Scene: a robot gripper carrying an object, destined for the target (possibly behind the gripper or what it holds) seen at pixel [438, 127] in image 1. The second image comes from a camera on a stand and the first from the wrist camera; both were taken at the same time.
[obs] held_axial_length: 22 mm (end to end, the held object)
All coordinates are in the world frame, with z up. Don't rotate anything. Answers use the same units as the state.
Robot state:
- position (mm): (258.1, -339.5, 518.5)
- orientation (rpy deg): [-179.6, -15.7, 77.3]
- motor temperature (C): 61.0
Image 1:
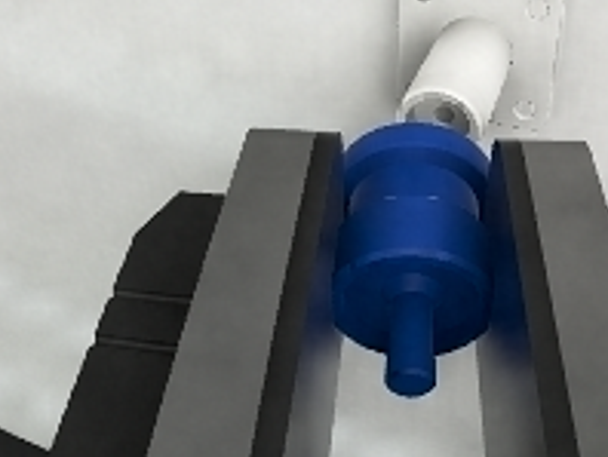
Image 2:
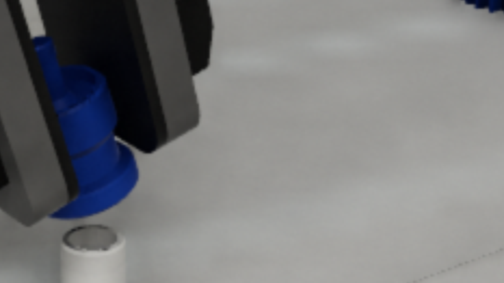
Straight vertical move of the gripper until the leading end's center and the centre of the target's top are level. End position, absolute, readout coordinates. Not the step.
(258.1, -339.5, 512.4)
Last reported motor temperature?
61.0 C
